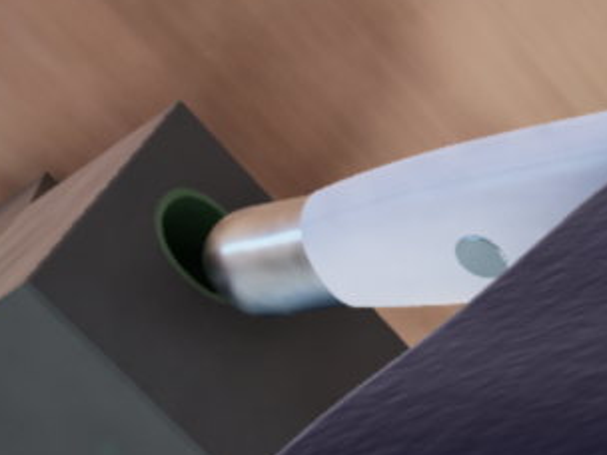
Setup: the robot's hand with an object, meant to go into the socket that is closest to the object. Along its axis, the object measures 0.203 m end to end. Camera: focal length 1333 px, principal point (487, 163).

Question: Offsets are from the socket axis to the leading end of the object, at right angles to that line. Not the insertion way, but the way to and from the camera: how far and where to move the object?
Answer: 9 mm farther from the camera

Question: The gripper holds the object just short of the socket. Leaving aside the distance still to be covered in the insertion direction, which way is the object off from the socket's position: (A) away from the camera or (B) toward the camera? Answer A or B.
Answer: B

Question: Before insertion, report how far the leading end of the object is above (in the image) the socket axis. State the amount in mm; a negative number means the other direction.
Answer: -3

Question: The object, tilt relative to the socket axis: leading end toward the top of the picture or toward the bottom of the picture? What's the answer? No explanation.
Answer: up

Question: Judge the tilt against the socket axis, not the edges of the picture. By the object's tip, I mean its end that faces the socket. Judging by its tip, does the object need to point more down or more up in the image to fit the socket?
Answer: down
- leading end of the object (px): (218, 270)
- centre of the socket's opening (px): (208, 247)
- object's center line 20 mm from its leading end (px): (357, 243)
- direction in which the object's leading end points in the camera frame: [-0.82, 0.18, 0.54]
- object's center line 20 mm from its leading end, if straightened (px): (344, 197)
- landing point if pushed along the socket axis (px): (174, 295)
